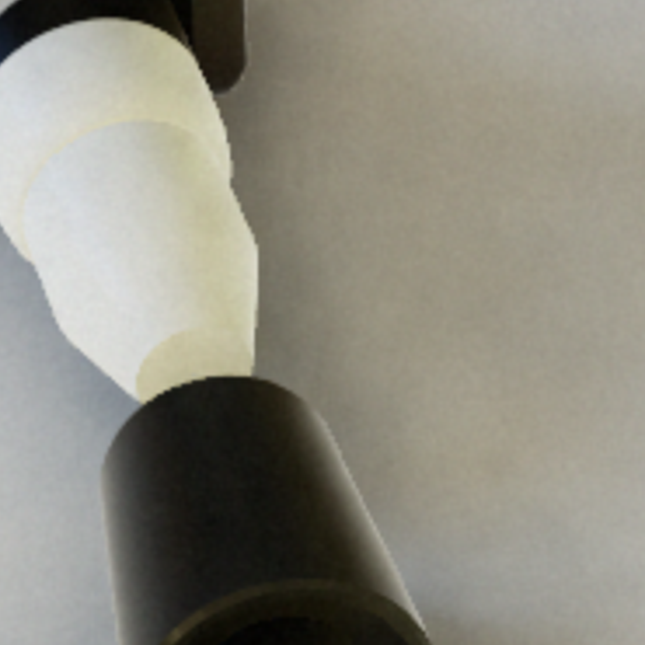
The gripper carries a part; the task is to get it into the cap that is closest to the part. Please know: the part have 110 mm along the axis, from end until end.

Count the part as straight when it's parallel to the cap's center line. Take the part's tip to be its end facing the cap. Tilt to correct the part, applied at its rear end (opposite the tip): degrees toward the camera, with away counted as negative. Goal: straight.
-5°
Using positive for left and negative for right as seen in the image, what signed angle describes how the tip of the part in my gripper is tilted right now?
-4°
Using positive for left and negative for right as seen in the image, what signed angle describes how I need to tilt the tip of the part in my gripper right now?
4°
